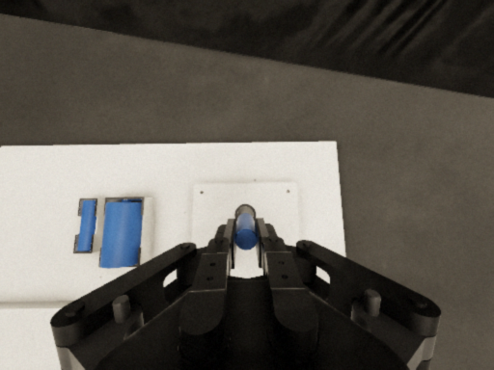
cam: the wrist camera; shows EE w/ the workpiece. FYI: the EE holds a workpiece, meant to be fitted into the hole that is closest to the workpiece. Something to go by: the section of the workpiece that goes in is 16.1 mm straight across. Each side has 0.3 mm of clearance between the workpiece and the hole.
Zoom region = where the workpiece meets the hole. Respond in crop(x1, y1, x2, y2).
crop(200, 160, 300, 260)
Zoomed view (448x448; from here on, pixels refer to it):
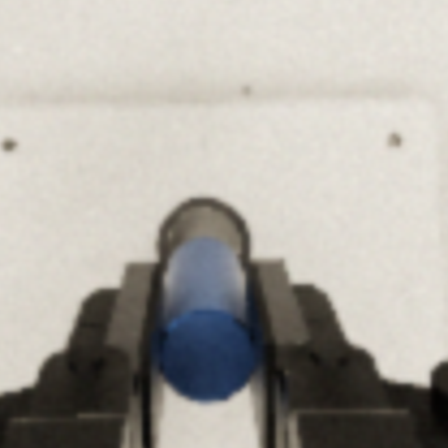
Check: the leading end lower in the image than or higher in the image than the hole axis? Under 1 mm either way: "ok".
lower
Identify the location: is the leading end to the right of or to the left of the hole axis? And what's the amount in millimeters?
right, 0.2 mm
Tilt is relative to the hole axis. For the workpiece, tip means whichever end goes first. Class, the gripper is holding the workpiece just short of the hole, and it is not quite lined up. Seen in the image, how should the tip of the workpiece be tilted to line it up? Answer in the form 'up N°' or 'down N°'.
down 14°
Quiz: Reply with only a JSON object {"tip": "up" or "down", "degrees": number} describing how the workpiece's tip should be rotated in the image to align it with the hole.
{"tip": "down", "degrees": 14}
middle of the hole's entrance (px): (203, 244)
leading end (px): (204, 270)
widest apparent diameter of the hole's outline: 74 px
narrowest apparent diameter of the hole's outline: 72 px
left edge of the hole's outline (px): (167, 244)
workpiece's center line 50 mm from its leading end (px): (206, 357)
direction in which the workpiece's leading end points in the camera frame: [-0.01, -0.09, 1.00]
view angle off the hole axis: 1 degree
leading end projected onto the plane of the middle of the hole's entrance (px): (204, 269)
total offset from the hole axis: 5.7 mm
